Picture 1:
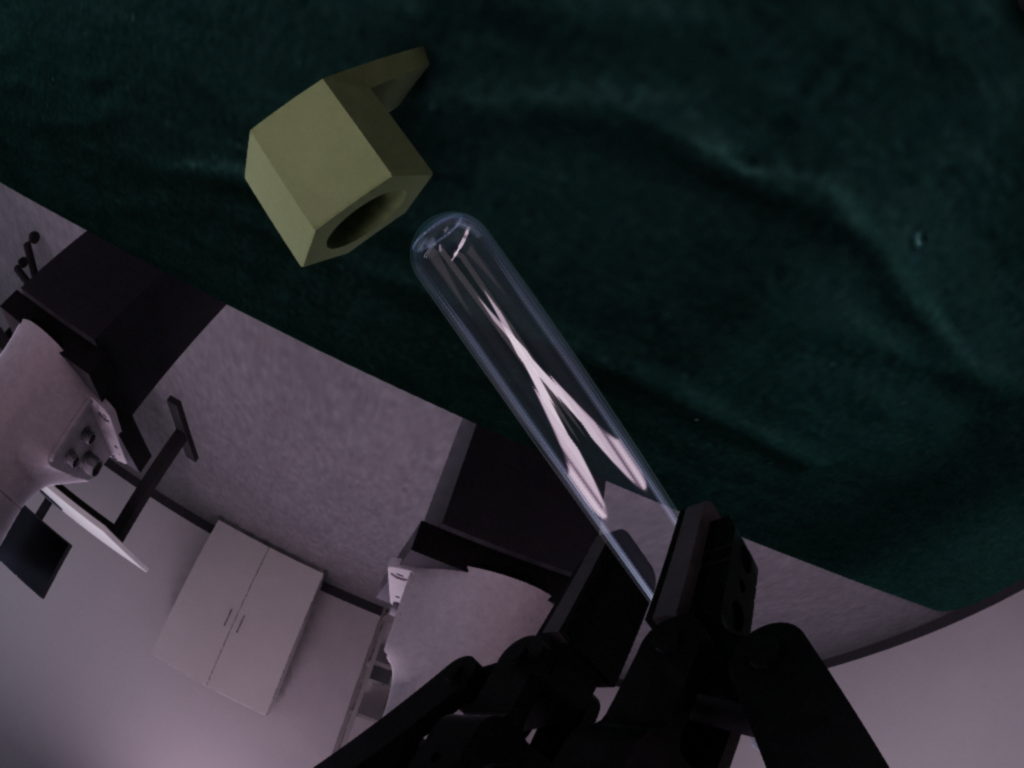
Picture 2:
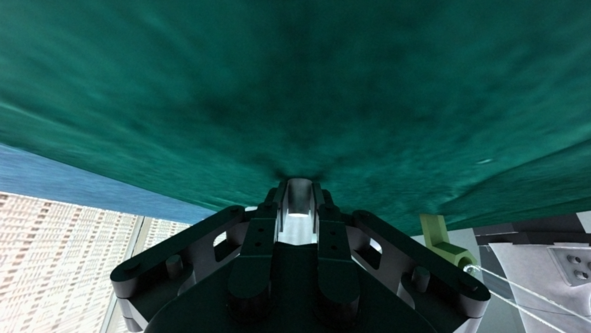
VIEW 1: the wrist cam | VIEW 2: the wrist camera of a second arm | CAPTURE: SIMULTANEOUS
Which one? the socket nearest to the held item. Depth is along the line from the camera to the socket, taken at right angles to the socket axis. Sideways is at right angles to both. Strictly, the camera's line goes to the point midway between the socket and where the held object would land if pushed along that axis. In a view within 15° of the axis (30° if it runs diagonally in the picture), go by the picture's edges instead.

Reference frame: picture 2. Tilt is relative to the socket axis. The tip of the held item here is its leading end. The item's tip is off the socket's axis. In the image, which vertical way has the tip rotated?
Up

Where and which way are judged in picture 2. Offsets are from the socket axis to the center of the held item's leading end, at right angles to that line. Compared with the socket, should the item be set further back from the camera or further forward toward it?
Further back

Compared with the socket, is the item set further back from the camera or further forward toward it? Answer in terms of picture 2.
Further forward

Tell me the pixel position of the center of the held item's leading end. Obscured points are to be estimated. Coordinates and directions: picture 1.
[428, 220]

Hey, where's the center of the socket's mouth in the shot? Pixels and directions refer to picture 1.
[366, 219]

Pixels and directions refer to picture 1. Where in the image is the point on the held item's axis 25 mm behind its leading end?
[492, 309]

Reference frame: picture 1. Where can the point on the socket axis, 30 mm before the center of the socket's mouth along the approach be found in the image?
[436, 319]

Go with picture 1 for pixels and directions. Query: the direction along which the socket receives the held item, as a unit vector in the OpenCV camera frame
[-0.57, -0.81, -0.18]

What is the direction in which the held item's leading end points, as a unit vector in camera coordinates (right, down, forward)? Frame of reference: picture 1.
[-0.57, -0.81, -0.08]

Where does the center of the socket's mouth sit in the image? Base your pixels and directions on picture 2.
[465, 266]

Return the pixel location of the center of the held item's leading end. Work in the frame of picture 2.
[466, 269]

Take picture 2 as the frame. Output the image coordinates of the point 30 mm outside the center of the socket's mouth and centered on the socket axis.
[496, 279]

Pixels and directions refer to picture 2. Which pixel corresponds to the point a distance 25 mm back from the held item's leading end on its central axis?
[492, 282]

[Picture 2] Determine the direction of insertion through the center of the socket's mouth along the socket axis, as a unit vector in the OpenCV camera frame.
[-0.22, 0.05, 0.97]

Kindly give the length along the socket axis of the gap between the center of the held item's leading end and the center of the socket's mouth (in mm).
10.8

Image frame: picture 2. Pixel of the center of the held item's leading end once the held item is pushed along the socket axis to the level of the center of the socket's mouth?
[456, 264]

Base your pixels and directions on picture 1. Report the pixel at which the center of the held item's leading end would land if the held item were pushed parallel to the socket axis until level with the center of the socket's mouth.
[402, 184]

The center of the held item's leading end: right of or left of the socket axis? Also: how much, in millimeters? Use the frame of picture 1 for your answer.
11.7 mm right

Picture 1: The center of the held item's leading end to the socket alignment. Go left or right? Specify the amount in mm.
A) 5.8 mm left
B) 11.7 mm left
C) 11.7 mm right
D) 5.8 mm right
B
